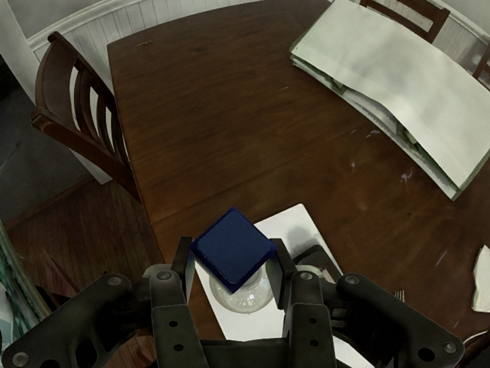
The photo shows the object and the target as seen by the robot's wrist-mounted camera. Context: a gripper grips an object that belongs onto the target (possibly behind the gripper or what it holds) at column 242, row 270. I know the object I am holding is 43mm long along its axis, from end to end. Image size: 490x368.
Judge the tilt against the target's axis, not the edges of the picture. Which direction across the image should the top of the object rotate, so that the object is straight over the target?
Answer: Left
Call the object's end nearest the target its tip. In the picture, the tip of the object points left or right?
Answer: left
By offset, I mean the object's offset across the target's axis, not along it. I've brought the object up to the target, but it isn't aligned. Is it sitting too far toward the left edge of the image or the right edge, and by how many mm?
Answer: The left edge, 7.5 mm
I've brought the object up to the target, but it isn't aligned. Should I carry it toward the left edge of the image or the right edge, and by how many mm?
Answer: The right edge, 7.5 mm
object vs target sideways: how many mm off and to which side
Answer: 7.5 mm, left
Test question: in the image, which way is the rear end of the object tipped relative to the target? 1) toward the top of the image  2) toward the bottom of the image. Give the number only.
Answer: 2
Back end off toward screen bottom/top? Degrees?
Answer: Toward screen bottom, 2°
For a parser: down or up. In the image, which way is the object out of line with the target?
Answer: up
